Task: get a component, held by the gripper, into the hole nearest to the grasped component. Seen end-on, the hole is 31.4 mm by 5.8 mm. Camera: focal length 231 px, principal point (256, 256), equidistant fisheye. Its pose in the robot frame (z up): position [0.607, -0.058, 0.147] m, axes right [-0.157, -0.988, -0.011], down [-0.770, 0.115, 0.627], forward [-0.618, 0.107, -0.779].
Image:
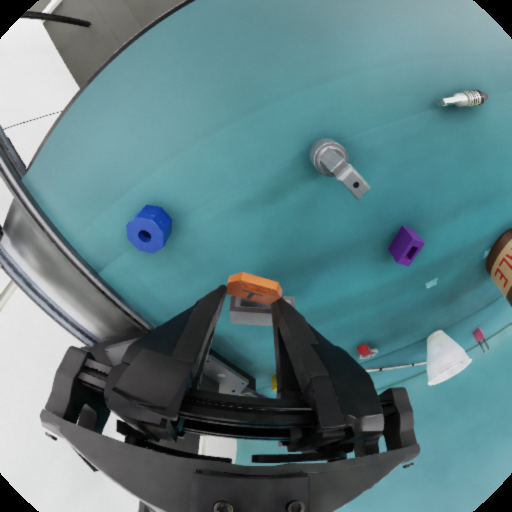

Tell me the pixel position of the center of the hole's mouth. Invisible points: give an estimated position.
(263, 303)
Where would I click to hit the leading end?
(247, 296)
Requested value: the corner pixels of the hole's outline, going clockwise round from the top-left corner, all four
(240, 298), (285, 300), (285, 308), (240, 306)
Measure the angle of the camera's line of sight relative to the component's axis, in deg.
11.2°
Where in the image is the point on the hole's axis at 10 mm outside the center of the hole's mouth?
(264, 299)
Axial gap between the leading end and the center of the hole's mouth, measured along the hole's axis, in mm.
4.6 mm
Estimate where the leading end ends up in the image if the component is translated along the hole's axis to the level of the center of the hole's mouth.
(247, 298)
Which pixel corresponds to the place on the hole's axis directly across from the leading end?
(263, 301)
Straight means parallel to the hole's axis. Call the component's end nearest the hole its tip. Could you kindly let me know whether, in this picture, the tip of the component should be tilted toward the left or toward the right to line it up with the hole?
The tip should be tilted toward the right.
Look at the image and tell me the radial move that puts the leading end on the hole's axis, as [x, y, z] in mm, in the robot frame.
[-3.8, -10.4, 2.7]
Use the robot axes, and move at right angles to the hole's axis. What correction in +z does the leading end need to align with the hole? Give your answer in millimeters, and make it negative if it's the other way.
2.7
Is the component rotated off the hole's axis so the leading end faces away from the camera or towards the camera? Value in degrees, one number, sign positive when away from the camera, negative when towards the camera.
6.8
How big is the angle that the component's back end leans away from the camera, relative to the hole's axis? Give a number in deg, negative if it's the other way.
-6.8
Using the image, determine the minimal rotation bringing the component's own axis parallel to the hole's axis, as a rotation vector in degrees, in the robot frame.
[0, 8, 5]
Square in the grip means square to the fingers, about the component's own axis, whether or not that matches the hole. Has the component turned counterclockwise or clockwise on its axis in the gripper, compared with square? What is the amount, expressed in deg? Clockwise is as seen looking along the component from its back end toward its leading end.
Clockwise, 6.7°
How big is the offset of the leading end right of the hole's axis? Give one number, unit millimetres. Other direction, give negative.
-11.3
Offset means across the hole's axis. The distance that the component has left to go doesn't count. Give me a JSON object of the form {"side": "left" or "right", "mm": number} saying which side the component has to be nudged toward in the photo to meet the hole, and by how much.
{"side": "right", "mm": 11.3}
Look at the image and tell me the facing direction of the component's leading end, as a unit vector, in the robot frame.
[-0.80, 0.29, -0.52]
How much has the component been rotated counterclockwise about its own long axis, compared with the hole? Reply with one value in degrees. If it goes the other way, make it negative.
-10.9
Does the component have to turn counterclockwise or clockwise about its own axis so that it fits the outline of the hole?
Counterclockwise
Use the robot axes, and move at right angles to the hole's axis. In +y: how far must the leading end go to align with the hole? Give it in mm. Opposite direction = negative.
-10.4
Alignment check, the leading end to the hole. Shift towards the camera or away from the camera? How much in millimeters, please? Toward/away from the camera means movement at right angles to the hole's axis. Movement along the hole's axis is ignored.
Towards, 0.7 mm
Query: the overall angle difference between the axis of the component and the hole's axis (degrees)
9.3°
